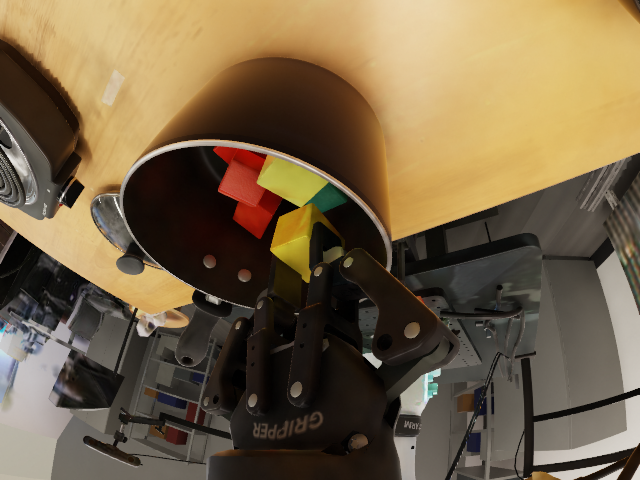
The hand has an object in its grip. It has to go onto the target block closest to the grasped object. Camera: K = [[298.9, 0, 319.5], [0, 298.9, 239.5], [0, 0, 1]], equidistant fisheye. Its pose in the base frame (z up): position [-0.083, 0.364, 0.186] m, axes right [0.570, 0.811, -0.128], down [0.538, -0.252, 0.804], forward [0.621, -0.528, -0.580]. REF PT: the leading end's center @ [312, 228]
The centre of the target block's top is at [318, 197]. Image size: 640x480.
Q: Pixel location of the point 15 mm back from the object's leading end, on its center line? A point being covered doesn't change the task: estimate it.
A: [309, 245]

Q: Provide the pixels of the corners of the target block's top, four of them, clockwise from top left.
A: [289, 192], [321, 175], [347, 202], [316, 216]

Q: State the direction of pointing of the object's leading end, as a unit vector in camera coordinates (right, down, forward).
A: [0.10, -0.74, 0.66]

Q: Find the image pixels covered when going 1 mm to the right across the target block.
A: 1.3

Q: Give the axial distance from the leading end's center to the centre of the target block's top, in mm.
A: 32.0

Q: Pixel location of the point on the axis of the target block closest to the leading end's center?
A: [312, 230]

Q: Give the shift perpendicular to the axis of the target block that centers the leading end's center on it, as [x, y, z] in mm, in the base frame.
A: [2.0, -1.7, 0.0]

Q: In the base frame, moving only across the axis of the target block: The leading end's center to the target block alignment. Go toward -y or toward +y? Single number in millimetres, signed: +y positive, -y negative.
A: -1.7

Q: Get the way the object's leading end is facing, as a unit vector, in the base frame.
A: [0.07, -0.08, -0.99]

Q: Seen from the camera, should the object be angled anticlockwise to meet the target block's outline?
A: Yes

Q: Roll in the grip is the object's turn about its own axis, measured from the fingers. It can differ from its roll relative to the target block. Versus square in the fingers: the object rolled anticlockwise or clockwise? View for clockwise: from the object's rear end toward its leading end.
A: clockwise

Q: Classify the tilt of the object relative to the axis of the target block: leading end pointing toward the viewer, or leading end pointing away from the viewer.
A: away

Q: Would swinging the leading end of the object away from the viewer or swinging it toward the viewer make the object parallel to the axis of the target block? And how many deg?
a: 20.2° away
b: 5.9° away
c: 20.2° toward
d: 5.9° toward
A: d

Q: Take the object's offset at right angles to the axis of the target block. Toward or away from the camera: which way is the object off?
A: Toward the camera

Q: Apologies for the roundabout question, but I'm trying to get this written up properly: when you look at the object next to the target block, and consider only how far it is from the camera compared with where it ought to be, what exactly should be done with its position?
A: Move it farther from the camera
